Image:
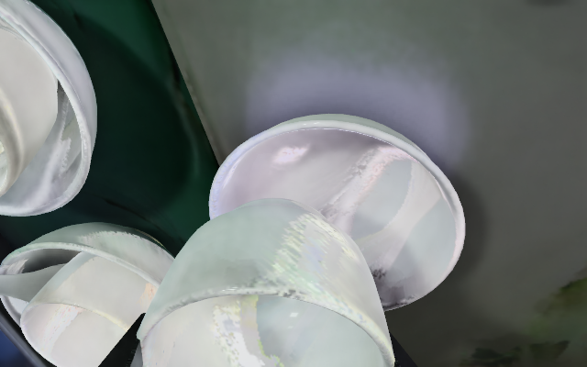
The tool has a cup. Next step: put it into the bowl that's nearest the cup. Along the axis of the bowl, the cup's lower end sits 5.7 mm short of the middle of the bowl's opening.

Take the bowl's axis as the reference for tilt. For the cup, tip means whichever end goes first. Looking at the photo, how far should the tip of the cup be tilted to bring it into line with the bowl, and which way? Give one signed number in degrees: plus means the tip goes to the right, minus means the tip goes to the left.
8°

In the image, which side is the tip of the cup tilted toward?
Left

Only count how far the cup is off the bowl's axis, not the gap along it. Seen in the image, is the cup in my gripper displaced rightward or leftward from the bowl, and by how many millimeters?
Leftward, 17 mm

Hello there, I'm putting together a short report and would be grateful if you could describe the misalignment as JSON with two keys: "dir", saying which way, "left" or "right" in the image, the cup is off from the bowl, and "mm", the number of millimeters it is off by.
{"dir": "left", "mm": 17}

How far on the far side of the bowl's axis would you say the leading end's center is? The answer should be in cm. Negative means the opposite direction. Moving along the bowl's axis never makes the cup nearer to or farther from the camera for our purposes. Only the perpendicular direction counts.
0.6

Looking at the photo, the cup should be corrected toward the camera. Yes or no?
Yes

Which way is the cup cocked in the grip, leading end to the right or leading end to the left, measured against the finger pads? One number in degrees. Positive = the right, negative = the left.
4

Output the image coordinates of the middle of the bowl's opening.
(331, 232)

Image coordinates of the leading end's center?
(277, 242)

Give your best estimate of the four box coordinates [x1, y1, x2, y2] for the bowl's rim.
[215, 129, 456, 311]

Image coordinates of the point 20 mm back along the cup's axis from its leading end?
(272, 288)

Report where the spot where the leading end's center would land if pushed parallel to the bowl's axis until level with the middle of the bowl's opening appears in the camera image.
(280, 231)

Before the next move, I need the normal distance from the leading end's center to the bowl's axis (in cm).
1.8
